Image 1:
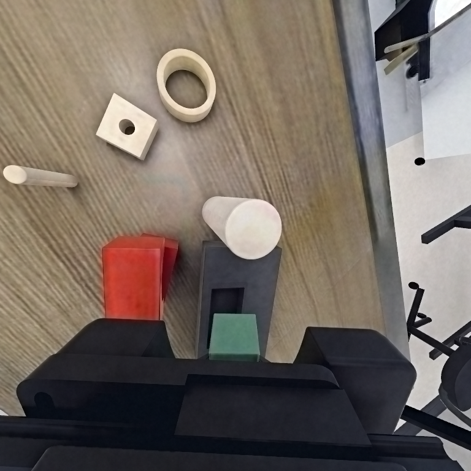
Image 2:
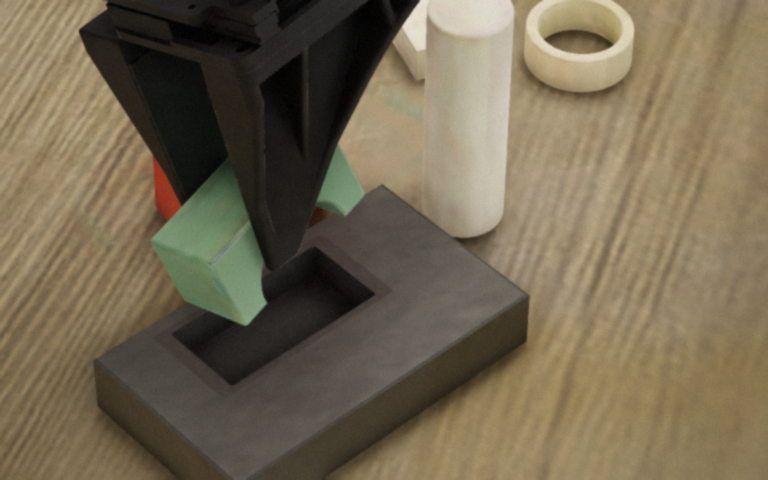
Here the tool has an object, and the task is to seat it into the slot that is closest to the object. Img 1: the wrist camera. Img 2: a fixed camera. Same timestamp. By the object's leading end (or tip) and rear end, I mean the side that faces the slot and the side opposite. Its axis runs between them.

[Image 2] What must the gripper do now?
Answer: Swing the object's rear end 21° right, pivoting on its leading end. Roll it 7° clockwise, as seen from its rear end. Move the object 1.0 mm left and 1.1 mm toward the camera. Then slide it straight in.
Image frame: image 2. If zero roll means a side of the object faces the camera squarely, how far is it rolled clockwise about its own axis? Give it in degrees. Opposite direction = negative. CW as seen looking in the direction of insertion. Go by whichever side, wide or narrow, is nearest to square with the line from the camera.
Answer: -27
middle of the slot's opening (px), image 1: (225, 318)
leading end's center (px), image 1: (233, 340)
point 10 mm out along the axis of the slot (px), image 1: (228, 325)
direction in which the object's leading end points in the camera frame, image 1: [0.00, -0.45, 0.89]
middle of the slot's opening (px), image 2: (274, 314)
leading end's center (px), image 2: (275, 248)
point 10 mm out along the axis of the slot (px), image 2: (273, 292)
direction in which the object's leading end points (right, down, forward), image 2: [0.36, 0.68, 0.64]
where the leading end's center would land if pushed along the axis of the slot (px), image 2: (277, 311)
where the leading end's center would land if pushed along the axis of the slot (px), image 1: (225, 317)
